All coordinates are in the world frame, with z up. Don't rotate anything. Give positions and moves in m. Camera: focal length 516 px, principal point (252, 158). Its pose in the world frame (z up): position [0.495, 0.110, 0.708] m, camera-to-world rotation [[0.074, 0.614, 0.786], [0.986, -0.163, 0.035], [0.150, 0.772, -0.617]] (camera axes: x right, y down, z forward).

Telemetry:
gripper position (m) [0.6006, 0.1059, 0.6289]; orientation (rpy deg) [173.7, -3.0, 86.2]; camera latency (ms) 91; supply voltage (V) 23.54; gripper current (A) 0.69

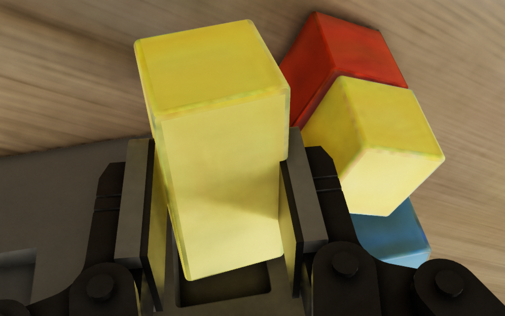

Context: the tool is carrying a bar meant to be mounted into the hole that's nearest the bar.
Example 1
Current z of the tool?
0.6289 m

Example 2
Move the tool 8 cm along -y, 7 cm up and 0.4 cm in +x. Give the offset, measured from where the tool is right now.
[0.0040, -0.0800, 0.0700]

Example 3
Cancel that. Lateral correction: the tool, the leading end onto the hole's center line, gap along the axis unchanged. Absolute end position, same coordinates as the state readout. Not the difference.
[0.6006, 0.1025, 0.6286]
